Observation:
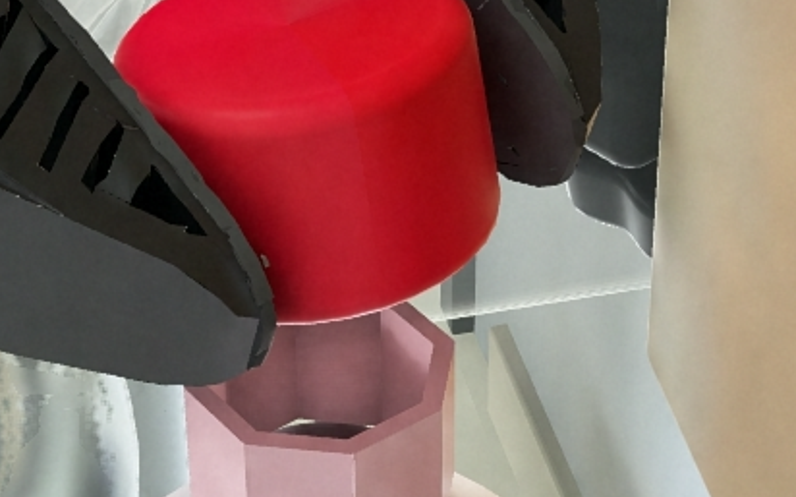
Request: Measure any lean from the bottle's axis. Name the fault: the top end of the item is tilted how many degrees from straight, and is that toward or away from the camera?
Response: 7.5 degrees away from the camera
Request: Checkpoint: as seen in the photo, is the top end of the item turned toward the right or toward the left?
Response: left
